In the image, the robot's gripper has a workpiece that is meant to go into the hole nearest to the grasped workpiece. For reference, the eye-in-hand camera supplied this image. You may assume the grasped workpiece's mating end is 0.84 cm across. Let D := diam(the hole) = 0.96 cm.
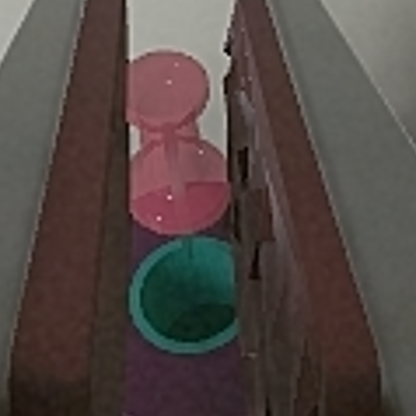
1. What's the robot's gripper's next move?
Swing the workpiece's rear end 5° left, pivoting on its leading end. Shift the workpiece 0.07 cm left and 0.24 cm toward the camera. Then push it straight in.
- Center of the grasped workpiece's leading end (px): [190, 259]
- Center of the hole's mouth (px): [192, 292]
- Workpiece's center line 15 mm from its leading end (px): [173, 156]
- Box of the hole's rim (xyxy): [139, 245, 246, 342]
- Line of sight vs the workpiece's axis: 32°
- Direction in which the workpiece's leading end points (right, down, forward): [0.13, 0.72, 0.69]
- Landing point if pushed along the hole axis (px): [192, 266]
